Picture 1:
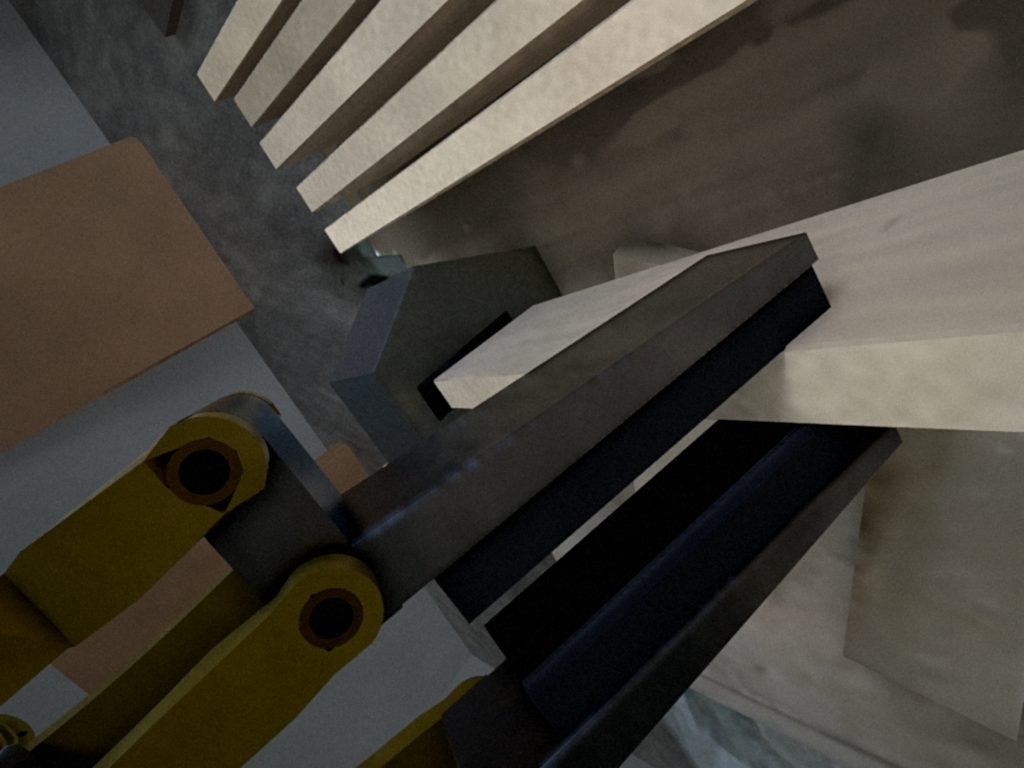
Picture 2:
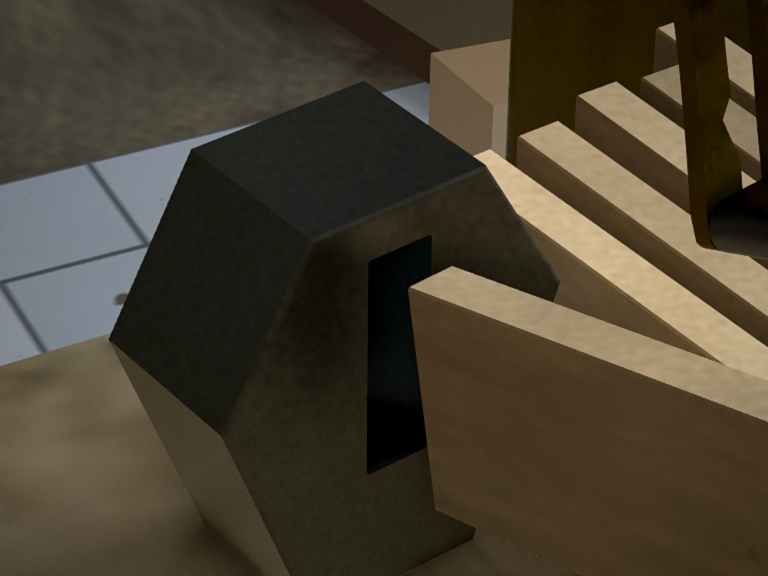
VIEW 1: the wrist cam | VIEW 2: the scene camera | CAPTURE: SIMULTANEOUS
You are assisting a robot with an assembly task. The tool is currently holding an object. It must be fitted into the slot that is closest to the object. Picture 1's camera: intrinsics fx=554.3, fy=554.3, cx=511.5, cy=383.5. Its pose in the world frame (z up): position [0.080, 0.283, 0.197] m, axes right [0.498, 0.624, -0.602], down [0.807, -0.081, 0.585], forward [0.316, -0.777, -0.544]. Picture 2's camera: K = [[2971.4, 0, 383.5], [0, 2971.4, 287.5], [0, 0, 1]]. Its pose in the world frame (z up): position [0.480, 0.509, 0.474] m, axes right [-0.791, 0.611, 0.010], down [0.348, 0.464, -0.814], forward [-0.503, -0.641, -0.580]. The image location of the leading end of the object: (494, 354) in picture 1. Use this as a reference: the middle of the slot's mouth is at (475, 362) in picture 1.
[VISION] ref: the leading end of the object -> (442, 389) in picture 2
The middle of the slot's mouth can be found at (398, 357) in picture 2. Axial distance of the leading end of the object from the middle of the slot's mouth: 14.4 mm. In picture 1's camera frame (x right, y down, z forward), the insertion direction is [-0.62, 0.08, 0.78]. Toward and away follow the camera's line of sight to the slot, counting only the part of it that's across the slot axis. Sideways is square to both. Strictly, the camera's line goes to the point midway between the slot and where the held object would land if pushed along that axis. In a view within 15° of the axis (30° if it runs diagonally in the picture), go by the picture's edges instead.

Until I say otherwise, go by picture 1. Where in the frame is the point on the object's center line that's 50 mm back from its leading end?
(554, 344)
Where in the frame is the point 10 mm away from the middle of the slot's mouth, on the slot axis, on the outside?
(488, 360)
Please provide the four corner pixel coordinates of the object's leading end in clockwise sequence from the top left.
(432, 380), (533, 305), (549, 331), (452, 408)
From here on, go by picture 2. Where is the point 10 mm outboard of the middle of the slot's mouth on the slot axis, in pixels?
(425, 378)
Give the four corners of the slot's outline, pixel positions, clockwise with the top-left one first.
(368, 261), (432, 233), (427, 447), (366, 476)
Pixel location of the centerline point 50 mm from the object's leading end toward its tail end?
(601, 453)
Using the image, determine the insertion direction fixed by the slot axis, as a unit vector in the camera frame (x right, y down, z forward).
[-0.61, -0.46, 0.64]
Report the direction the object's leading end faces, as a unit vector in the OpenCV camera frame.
[-0.66, -0.25, 0.70]
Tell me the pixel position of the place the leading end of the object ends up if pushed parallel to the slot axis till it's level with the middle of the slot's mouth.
(403, 358)
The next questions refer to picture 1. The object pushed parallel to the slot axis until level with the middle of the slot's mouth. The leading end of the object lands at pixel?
(474, 358)
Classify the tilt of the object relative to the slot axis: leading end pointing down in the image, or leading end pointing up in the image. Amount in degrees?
Up, 0.8 degrees
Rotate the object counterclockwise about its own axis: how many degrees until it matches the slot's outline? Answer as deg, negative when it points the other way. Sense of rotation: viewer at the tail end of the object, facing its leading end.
0.9
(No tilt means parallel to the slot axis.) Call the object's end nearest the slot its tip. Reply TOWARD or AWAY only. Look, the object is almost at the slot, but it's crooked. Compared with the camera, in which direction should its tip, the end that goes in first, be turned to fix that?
TOWARD
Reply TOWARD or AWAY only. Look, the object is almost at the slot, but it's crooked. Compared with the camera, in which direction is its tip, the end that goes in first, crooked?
AWAY
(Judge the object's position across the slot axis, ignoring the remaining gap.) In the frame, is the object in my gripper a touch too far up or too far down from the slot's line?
up
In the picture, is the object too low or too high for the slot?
It's too high in the picture.
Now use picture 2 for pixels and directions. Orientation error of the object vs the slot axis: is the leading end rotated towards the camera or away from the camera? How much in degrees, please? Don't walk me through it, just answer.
Away, 6.3 degrees
